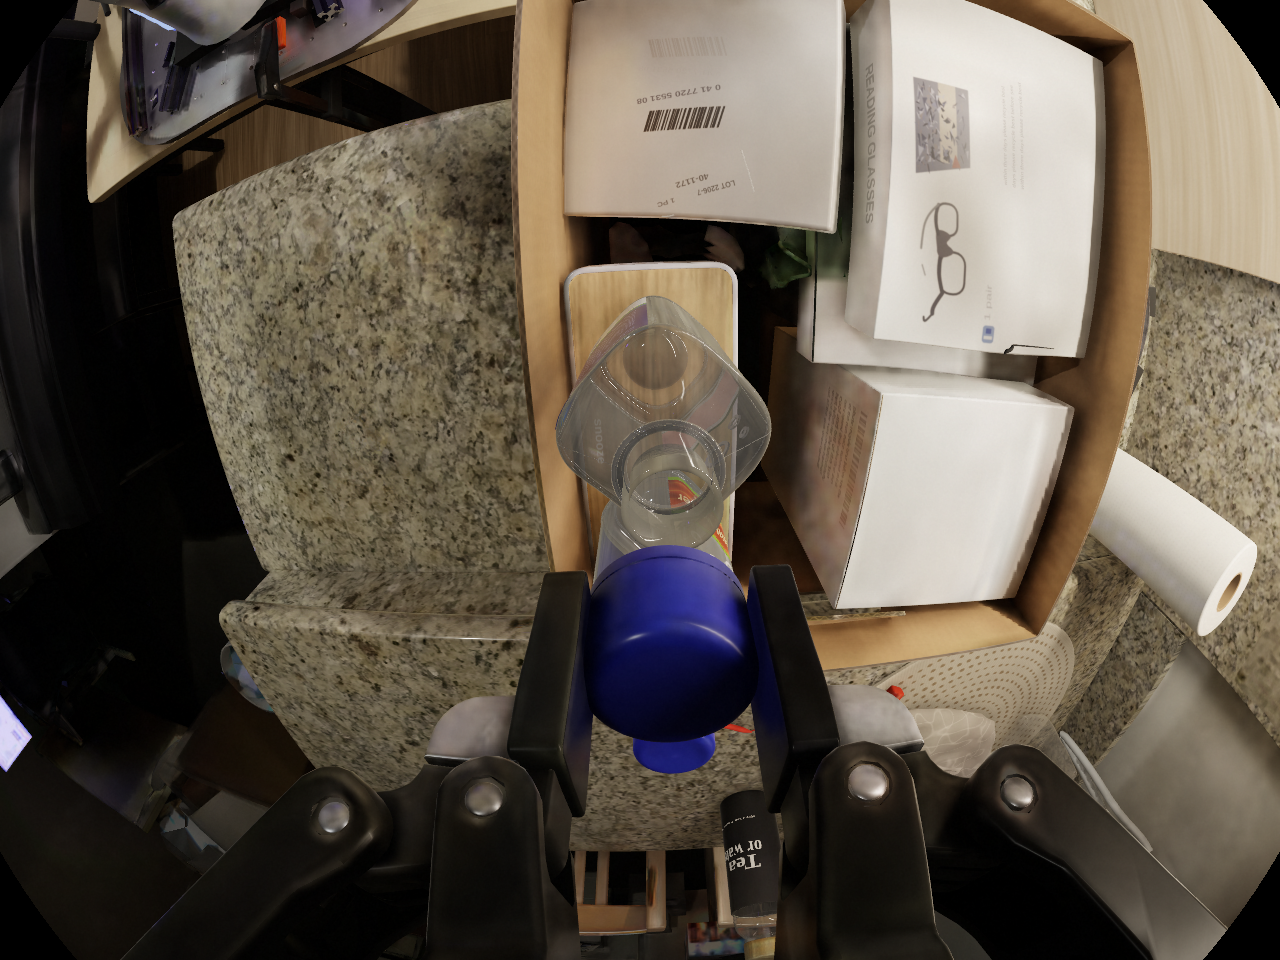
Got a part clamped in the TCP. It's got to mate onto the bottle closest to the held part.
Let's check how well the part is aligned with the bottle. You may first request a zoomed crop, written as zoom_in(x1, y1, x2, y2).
zoom_in(480, 380, 850, 750)
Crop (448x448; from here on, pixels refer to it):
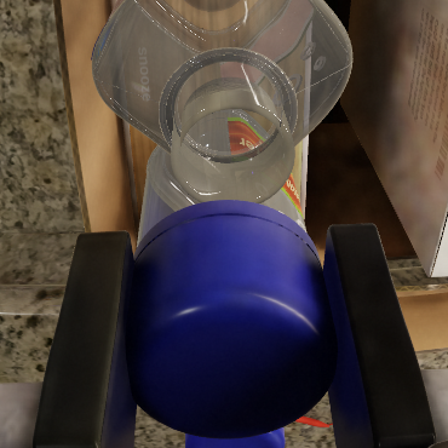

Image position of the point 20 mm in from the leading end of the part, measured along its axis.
(228, 371)

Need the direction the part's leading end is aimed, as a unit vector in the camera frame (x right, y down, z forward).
[0.02, -0.41, 0.91]

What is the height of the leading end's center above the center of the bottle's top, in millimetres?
33.2 mm

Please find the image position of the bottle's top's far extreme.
(237, 210)

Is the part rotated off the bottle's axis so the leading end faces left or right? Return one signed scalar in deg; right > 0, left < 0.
0.8

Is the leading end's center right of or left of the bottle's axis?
Left

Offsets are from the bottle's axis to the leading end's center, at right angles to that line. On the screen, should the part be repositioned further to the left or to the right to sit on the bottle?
It should be repositioned further to the right.

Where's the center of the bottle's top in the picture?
(233, 157)

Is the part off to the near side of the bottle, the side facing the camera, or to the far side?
far

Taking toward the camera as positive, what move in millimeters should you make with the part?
3.6 mm

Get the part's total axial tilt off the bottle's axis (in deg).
1.8 degrees
